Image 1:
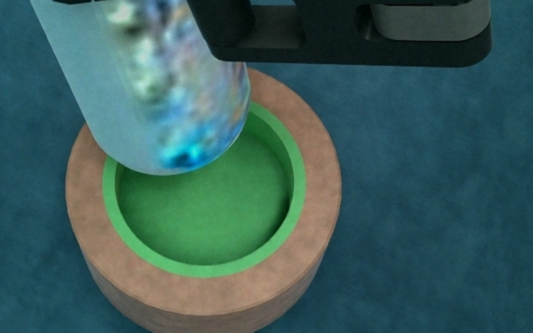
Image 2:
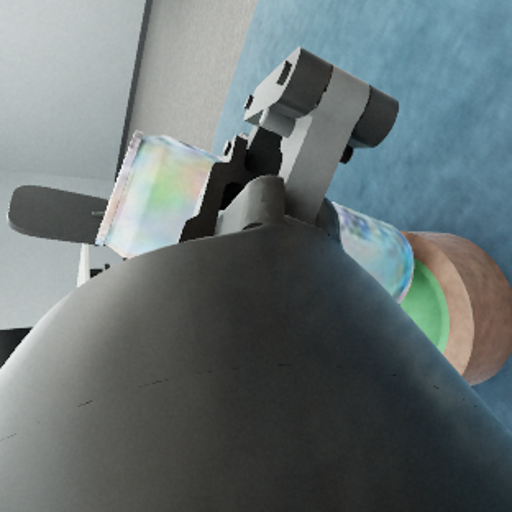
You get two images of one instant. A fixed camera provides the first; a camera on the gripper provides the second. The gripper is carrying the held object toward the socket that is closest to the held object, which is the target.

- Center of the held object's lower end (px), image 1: x=173, y=115
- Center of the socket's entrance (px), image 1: x=205, y=179
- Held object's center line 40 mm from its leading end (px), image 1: x=146, y=33
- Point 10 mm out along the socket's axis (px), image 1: x=205, y=167
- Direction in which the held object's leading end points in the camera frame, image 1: [0.12, 0.58, 0.81]
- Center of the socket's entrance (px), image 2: x=395, y=311
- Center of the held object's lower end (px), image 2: x=380, y=272
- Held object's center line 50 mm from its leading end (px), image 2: x=309, y=249
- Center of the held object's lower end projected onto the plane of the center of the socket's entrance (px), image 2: x=390, y=271
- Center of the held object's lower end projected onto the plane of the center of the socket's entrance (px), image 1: x=174, y=126
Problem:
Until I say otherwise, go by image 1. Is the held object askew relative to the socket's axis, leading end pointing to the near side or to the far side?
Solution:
Near side
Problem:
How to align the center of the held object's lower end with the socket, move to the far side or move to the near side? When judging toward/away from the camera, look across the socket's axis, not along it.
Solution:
Near side
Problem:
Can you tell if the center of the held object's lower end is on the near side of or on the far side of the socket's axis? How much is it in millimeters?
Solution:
Far side, 20.6 mm
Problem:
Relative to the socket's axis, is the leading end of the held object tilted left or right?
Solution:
Right
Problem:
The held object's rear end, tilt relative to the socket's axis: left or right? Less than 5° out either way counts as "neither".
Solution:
Left
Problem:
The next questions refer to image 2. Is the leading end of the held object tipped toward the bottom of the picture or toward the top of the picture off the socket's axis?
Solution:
Down
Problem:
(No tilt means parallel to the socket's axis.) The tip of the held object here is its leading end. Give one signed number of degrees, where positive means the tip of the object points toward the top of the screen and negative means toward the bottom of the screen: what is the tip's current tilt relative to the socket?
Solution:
-16
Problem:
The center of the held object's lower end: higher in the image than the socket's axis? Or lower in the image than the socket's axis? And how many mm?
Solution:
Higher, 22.9 mm
